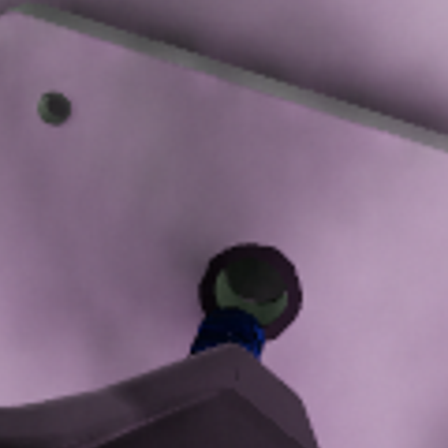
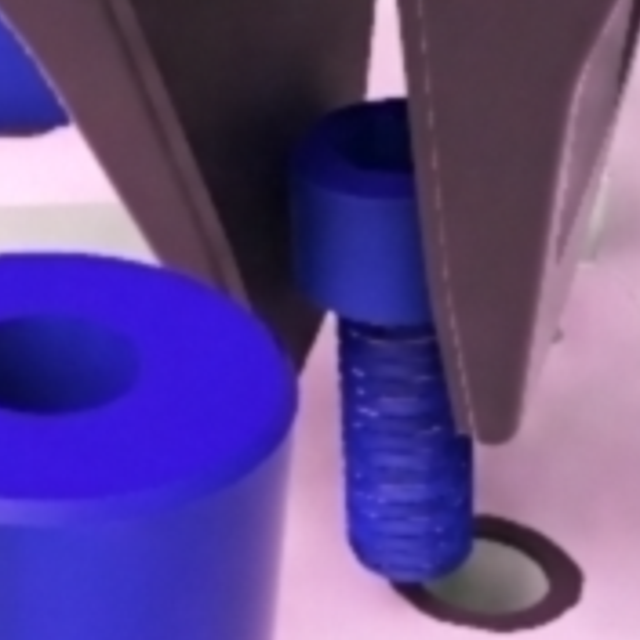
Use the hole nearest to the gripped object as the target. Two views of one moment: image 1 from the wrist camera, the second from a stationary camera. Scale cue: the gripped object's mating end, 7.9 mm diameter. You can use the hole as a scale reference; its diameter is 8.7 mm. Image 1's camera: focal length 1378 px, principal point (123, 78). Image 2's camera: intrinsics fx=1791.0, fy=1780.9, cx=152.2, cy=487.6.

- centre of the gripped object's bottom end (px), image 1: (231, 335)
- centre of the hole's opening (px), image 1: (250, 293)
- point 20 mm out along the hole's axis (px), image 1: (228, 355)
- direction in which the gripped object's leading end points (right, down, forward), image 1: [0.24, -0.31, 0.92]
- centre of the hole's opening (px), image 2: (481, 570)
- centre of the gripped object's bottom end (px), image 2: (410, 541)
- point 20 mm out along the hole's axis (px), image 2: (531, 298)
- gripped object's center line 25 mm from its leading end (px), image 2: (401, 189)
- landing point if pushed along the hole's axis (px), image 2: (405, 570)
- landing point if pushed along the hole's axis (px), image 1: (234, 328)

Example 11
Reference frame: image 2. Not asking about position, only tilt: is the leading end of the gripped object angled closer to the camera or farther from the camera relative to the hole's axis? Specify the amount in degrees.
farther, 4°

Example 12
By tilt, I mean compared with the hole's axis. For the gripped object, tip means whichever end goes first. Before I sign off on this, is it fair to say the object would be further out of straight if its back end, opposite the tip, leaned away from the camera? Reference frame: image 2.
No

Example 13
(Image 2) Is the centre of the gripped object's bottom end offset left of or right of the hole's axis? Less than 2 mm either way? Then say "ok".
left

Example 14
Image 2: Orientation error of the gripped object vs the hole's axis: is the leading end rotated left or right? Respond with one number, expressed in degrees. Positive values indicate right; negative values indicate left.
7

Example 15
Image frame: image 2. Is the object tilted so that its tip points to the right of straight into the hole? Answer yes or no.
yes

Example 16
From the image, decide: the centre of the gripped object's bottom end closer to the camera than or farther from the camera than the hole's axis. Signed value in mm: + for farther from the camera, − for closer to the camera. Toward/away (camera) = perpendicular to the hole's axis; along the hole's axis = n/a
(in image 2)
-1

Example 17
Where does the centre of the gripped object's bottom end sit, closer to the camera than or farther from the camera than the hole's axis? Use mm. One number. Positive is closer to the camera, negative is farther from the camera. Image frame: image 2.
1

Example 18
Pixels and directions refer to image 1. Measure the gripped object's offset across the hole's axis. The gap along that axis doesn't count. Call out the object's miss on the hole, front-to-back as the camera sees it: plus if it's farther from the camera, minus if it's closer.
+5 mm

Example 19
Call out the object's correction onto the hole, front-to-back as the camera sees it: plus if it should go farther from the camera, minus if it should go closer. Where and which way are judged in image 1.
-5 mm
